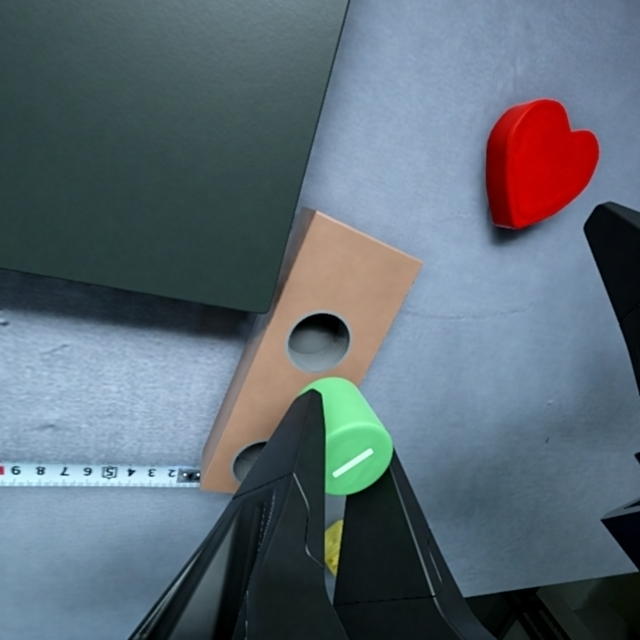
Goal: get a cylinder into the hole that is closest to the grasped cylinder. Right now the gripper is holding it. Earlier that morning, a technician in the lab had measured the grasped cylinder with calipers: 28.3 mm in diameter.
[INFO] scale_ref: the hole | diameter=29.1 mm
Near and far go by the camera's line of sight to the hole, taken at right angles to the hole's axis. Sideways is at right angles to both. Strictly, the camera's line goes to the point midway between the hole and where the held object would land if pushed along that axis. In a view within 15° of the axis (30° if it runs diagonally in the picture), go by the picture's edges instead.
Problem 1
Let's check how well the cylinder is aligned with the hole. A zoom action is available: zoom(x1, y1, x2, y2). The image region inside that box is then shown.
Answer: zoom(210, 300, 460, 550)
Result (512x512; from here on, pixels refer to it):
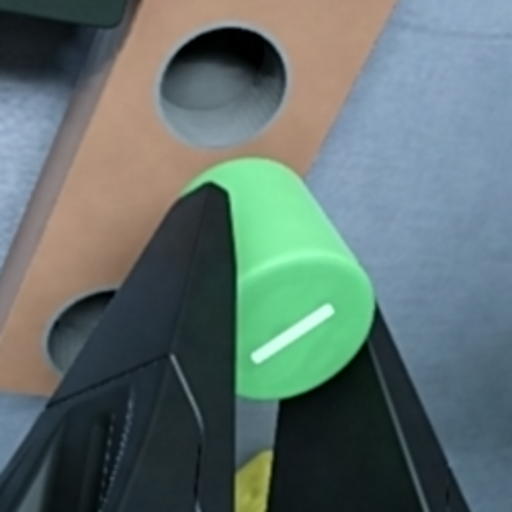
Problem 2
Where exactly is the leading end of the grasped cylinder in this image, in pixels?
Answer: (237, 221)
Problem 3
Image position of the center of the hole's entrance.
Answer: (224, 88)
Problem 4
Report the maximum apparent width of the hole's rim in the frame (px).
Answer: 131 px
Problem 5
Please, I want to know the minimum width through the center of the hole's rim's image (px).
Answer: 114 px
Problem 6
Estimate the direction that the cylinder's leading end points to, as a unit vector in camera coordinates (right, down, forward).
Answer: [-0.28, -0.36, 0.89]
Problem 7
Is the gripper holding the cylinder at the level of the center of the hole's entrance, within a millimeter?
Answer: no
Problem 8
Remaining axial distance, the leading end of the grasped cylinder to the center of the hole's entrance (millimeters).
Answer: 30.3 mm
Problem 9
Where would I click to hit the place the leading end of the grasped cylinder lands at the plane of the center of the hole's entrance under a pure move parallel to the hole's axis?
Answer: (201, 141)
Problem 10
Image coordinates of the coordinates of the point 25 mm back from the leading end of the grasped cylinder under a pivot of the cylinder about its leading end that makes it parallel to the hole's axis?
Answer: (281, 318)
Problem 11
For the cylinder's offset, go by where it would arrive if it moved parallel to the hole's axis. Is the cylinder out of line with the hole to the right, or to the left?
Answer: left
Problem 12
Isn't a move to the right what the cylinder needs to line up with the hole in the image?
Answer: Yes
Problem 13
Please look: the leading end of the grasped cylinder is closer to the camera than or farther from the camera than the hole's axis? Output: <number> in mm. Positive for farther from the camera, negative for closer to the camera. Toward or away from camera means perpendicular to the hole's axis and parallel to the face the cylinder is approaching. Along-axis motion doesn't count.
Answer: +9.5
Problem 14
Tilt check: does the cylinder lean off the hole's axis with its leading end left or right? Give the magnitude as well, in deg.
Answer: left, 1°
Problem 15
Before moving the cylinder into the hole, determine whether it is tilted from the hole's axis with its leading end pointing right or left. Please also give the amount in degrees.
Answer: left, 1°
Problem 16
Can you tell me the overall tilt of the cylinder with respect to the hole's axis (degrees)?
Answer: 1°
